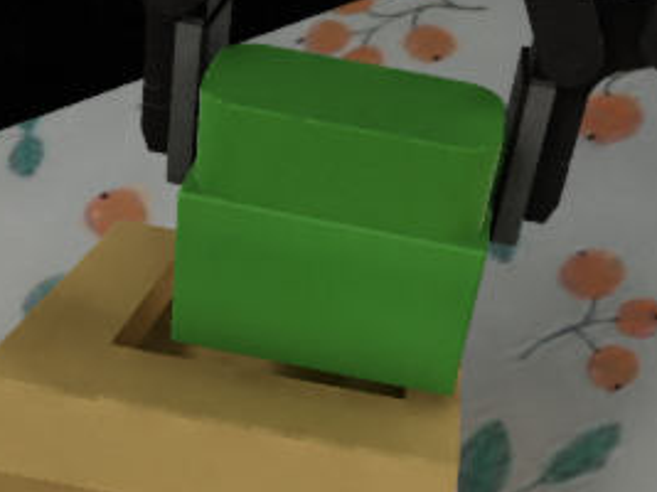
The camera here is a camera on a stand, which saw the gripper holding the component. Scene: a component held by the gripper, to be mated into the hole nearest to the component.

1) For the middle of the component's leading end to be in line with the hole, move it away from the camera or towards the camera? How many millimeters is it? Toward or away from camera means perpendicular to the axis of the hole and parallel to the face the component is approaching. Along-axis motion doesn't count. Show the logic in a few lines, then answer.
Leading end at (333, 283), hole at (280, 315)
Gap along the axis ≈ 12.6 mm
Pushed straight in, it lands at (325, 332)
Its miss has a component of 9.4 px towards the camera
Scale that way ≈ 1.62 px/mm
Offset = 9.4 / 1.62 = 5.8 mm
Answer: 5.8 mm away

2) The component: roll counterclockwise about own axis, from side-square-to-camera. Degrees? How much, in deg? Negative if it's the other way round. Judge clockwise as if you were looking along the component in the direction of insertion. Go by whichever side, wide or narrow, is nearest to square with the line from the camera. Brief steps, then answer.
Across its leading end, its midline runs from (205, 258) to (462, 309)
Square to the camera, that would run from (203, 264) to (463, 303)
So it's rolled about 4° clockwise
Answer: -4

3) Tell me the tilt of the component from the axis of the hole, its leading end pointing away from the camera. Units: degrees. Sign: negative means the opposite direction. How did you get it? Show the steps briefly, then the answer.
If it were straight, the component would be seen about 69° from end-on
It's seen about 53° from end-on
Its rear end leans 69 - 53 = 16° towards the camera, so its leading end points away from the camera
Answer: 16

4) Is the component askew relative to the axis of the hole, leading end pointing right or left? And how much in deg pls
1° right

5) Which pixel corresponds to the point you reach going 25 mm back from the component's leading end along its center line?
(346, 196)

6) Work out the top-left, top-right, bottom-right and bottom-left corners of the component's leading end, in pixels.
(235, 190), (471, 235), (452, 397), (169, 341)

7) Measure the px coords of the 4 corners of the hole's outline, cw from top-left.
(181, 248), (419, 292), (405, 400), (109, 344)

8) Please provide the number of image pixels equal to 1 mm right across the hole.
4.1

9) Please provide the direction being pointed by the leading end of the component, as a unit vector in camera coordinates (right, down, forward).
[-0.12, 0.79, 0.60]

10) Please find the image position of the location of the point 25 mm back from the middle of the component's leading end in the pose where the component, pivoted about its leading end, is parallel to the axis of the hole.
(350, 183)
